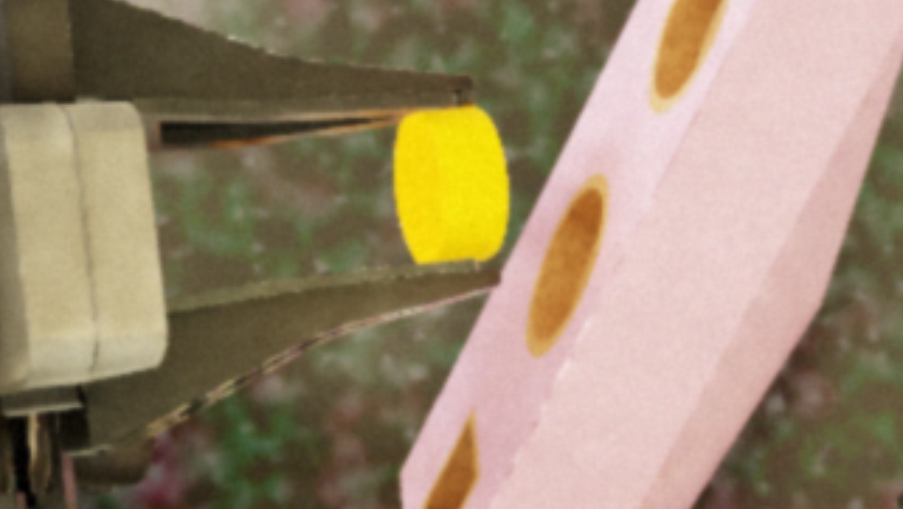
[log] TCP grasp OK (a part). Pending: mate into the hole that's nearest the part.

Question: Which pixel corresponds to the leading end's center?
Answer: [483, 182]
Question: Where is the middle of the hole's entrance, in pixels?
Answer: [566, 264]
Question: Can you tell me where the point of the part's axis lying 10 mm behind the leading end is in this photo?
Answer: [432, 187]
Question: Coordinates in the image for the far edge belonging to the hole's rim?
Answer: [547, 256]
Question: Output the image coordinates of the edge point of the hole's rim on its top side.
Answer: [595, 187]
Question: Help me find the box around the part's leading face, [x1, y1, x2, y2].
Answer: [457, 105, 511, 259]
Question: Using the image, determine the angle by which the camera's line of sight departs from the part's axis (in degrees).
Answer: 70
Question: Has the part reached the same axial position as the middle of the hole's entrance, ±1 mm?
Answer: no
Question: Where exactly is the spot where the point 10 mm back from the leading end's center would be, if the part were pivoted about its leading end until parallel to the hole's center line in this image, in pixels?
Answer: [434, 164]
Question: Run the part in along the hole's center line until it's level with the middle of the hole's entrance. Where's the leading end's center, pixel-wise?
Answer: [581, 219]
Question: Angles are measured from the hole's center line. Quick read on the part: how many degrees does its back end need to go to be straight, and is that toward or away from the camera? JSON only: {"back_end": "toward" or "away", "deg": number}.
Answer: {"back_end": "away", "deg": 8}
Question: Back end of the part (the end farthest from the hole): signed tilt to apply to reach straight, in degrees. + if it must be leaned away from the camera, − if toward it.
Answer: 8°
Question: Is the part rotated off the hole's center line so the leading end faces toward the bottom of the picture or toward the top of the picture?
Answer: up
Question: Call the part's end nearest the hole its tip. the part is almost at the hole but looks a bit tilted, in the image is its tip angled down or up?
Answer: its tip is angled up.
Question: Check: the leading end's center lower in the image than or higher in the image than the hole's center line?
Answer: higher
